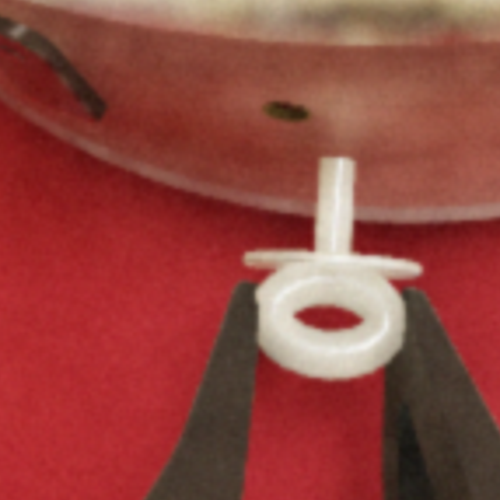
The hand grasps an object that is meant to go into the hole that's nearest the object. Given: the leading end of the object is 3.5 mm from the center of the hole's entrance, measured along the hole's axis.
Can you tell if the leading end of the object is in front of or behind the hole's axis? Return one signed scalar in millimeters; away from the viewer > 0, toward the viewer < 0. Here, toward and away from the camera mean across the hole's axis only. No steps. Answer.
8.9
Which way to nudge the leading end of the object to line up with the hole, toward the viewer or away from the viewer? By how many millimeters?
8.9 mm toward
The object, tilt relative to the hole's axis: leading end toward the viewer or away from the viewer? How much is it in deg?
6 deg toward
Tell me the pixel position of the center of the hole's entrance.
[286, 113]
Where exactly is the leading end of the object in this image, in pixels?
[337, 160]
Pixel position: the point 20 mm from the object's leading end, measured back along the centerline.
[330, 293]
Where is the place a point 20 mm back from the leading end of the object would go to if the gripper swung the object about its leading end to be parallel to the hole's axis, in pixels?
[321, 291]
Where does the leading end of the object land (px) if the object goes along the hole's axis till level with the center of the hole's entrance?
[340, 139]
